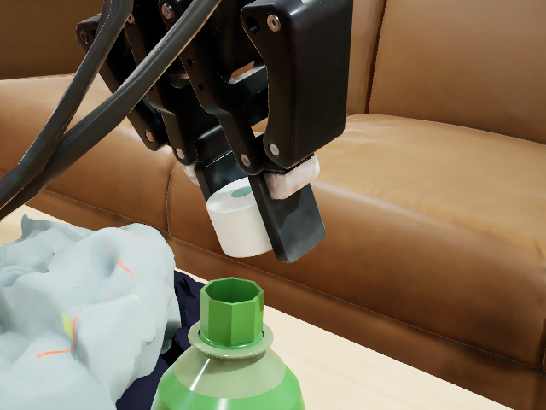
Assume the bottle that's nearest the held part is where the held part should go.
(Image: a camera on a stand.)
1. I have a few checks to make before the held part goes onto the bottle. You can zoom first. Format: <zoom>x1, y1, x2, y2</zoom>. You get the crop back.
<zoom>180, 160, 350, 330</zoom>
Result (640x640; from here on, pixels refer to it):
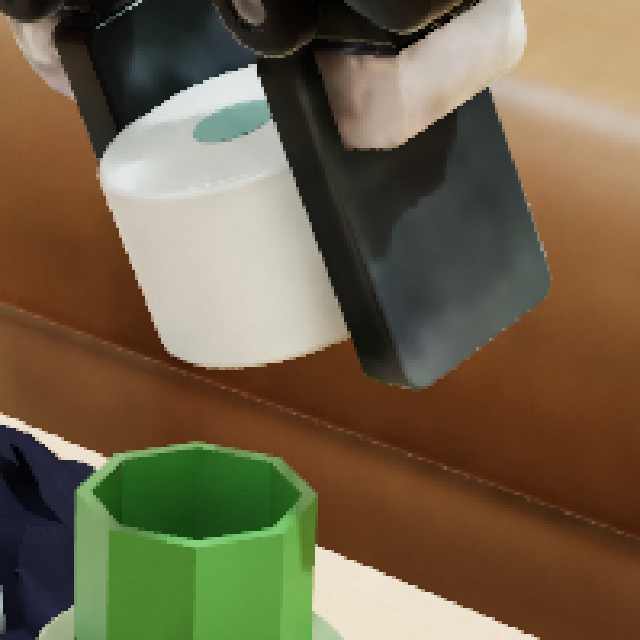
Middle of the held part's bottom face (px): [298, 294]
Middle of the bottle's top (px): [197, 492]
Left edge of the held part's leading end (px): [161, 335]
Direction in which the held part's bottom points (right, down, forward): [0.31, 0.87, 0.38]
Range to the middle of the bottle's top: 33.0 cm
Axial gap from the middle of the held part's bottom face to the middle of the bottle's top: 18.0 mm
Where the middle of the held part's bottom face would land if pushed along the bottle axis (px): [291, 452]
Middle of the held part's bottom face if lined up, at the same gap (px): [201, 331]
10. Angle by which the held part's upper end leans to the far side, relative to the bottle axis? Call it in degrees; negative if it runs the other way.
-4
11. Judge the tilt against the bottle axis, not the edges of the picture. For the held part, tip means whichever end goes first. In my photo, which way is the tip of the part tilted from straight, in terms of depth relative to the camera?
Away from the camera
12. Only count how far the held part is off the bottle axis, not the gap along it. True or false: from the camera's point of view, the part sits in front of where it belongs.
False
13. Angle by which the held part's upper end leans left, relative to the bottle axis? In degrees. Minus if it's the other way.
20
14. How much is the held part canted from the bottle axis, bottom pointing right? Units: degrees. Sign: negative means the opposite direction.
20
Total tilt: 20°
